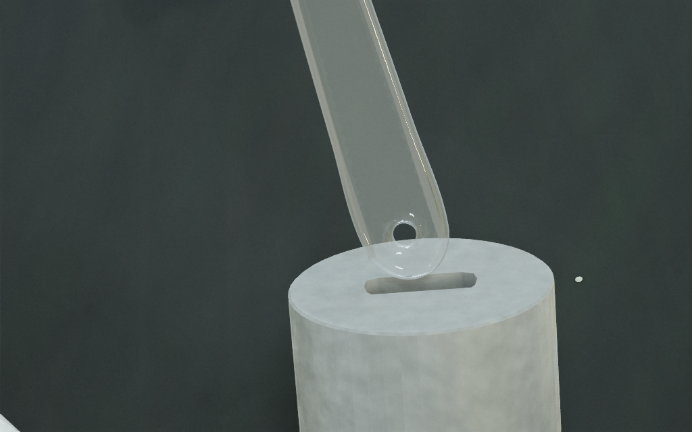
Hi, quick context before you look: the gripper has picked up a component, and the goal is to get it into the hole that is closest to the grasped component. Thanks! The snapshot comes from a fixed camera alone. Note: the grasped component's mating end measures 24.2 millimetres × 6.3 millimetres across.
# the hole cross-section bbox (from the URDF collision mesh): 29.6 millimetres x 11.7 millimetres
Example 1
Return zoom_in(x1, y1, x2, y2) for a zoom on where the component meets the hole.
zoom_in(160, 10, 570, 420)
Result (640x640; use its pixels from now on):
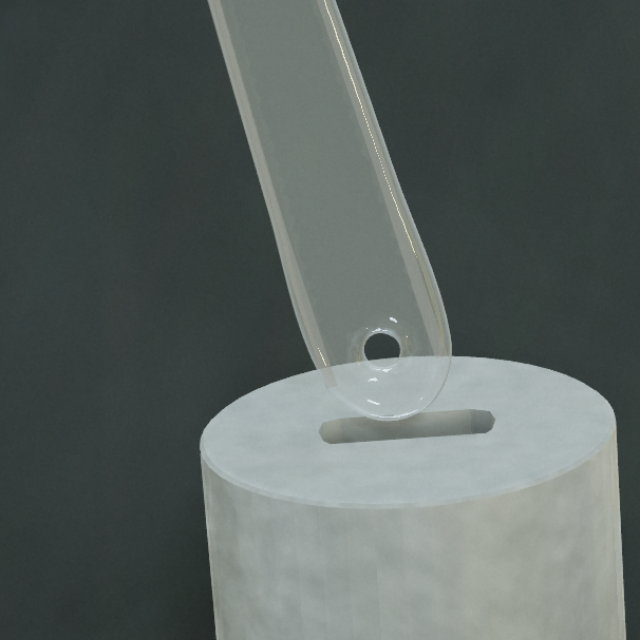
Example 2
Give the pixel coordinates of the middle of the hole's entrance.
(406, 426)
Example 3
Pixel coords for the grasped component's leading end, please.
(405, 418)
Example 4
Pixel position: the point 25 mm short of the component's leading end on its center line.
(360, 279)
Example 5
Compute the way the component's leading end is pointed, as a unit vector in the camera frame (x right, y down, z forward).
[0.31, 0.92, 0.23]
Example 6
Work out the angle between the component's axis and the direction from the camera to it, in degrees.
74.7
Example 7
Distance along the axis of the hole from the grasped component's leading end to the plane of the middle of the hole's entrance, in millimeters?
1.5 mm
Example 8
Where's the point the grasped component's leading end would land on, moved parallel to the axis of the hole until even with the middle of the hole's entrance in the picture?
(406, 426)
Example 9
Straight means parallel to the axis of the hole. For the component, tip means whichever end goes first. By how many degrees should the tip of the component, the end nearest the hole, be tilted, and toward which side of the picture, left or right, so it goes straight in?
13.7° to the left
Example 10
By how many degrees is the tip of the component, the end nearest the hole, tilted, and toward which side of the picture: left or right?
13.7° to the right
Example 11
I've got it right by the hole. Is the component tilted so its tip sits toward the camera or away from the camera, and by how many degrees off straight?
Tip toward the camera, 5.0°
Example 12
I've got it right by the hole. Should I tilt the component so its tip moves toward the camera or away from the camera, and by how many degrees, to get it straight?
Tip away from the camera, 5.0°
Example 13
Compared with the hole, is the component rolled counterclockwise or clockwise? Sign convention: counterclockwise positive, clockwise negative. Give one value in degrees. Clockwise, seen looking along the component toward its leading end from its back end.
-5.2
